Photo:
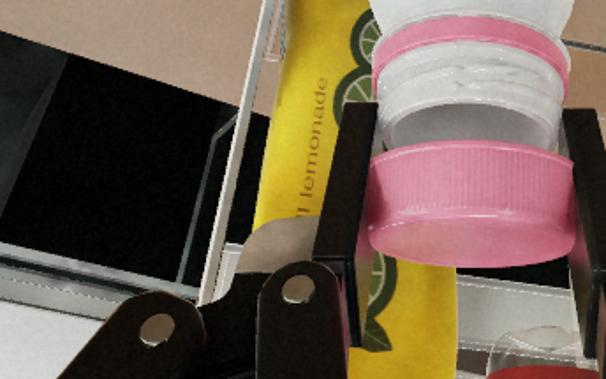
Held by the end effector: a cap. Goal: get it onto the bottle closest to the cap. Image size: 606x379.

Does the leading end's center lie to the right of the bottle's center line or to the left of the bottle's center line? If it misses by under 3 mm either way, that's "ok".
ok
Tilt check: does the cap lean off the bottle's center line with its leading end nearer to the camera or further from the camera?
nearer
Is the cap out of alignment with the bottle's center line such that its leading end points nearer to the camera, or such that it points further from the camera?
nearer
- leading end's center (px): [471, 177]
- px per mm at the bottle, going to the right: 5.1
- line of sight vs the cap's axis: 73 degrees
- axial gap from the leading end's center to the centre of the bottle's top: 7.0 mm
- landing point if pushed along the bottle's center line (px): [471, 141]
